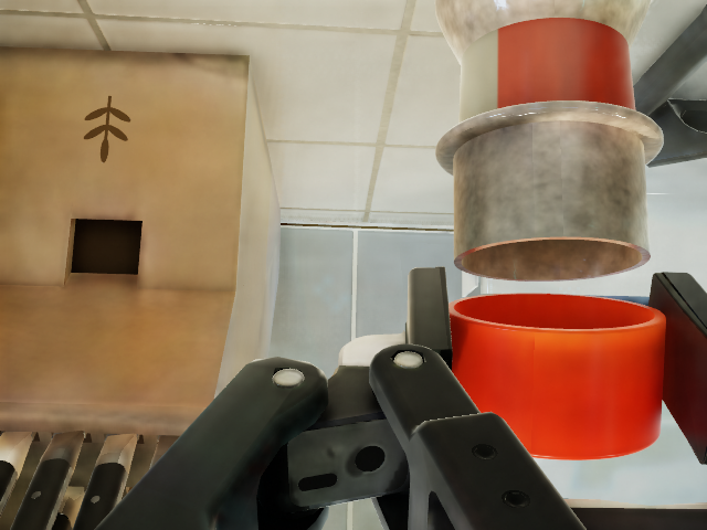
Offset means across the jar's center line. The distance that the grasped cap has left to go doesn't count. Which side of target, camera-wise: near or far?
Far.
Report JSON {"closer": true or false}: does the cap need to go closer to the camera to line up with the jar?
{"closer": true}
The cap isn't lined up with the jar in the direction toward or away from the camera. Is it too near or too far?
Too far
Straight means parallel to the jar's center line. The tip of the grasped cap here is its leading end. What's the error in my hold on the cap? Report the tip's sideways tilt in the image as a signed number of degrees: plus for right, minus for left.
3°
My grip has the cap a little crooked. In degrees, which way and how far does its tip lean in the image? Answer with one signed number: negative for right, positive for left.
-3°
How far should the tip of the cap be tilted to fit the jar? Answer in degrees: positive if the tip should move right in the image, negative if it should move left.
-3°
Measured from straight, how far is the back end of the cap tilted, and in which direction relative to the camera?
20°, away from the camera
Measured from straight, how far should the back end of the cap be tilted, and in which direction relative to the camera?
20°, toward the camera
